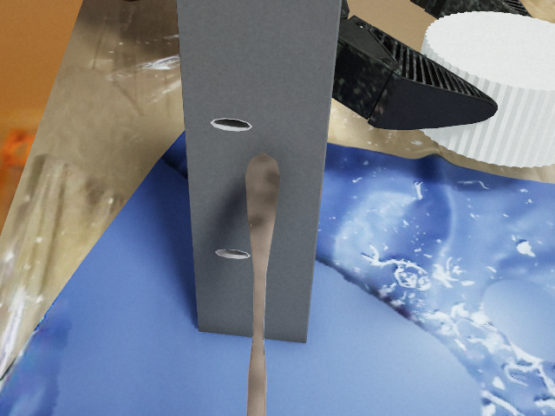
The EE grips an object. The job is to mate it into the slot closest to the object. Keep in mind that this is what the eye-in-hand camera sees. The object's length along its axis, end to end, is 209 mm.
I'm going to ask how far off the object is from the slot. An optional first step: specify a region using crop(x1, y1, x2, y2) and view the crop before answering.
crop(200, 80, 360, 240)
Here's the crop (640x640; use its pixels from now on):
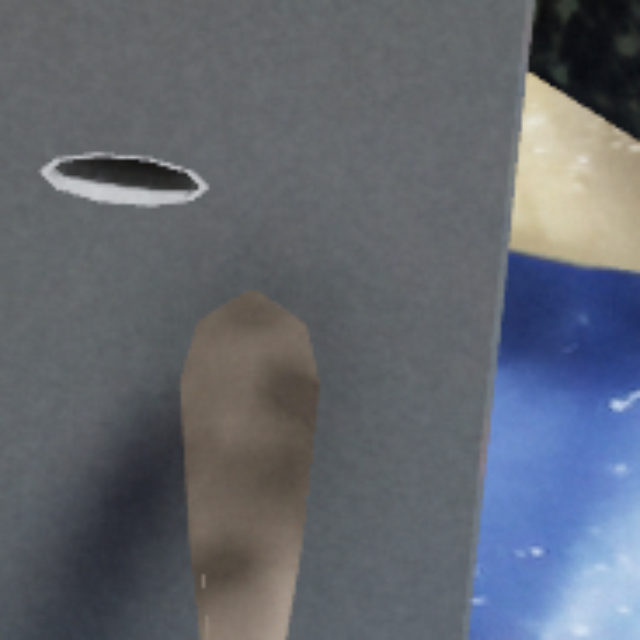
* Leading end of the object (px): (252, 294)
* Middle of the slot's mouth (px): (123, 179)
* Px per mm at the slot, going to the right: 13.6
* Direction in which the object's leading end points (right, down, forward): [0.00, -0.74, 0.68]
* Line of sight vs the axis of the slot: 34 deg
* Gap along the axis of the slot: 10.6 mm
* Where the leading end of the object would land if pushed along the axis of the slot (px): (270, 213)
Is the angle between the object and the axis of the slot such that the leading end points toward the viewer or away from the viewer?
Toward
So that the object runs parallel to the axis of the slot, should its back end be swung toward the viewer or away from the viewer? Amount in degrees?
Toward, 6 deg
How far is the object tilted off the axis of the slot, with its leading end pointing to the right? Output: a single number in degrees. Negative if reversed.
-8
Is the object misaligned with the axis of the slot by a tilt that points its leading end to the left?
Yes
